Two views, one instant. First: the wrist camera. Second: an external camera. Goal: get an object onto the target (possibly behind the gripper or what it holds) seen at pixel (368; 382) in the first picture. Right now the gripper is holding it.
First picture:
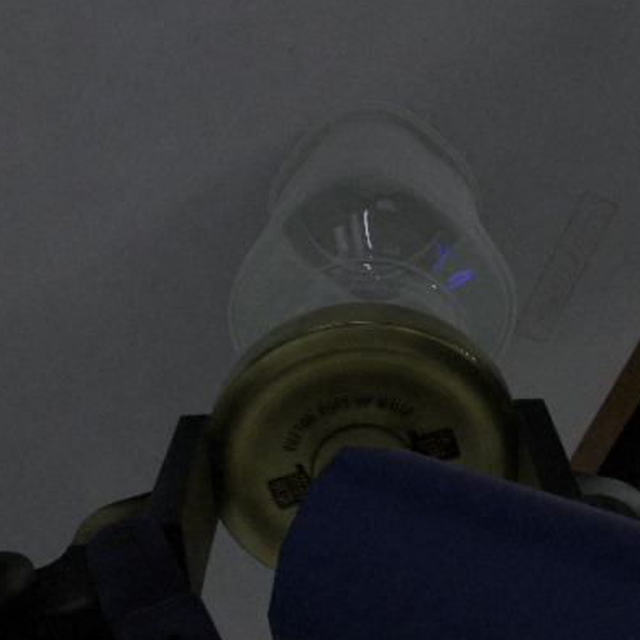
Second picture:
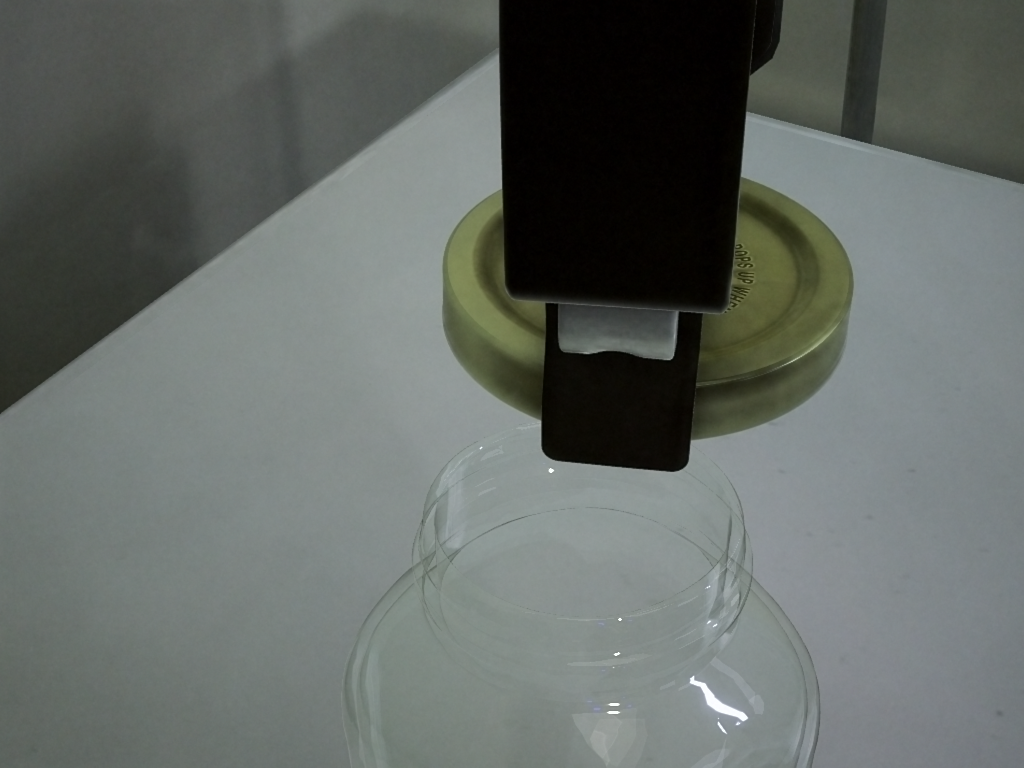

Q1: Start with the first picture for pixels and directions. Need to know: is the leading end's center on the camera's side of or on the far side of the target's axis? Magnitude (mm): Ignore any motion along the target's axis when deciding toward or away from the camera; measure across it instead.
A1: 9.4 mm to the camera's side
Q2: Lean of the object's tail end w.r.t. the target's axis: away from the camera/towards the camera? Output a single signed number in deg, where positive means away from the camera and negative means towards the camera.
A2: -1
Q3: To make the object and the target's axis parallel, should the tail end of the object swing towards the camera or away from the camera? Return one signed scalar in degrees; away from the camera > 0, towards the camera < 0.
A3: +1
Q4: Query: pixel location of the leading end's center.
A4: [364, 440]
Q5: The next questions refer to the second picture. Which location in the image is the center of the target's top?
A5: [582, 510]
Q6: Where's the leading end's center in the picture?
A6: [643, 316]
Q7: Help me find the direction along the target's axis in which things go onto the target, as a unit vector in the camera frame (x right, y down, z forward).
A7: [0.01, 0.81, 0.59]
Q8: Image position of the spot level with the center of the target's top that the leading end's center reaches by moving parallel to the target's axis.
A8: [635, 514]
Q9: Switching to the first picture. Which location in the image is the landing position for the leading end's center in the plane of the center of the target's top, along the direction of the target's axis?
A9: [366, 350]
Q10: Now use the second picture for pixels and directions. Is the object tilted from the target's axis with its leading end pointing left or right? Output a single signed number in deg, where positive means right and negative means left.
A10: -1
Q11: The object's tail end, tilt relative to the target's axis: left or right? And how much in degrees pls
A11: 1 degree right
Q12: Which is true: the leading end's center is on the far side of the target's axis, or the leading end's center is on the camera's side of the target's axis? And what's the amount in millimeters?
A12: 0.6 mm to the camera's side
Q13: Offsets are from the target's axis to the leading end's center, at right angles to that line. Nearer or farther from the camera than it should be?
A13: nearer
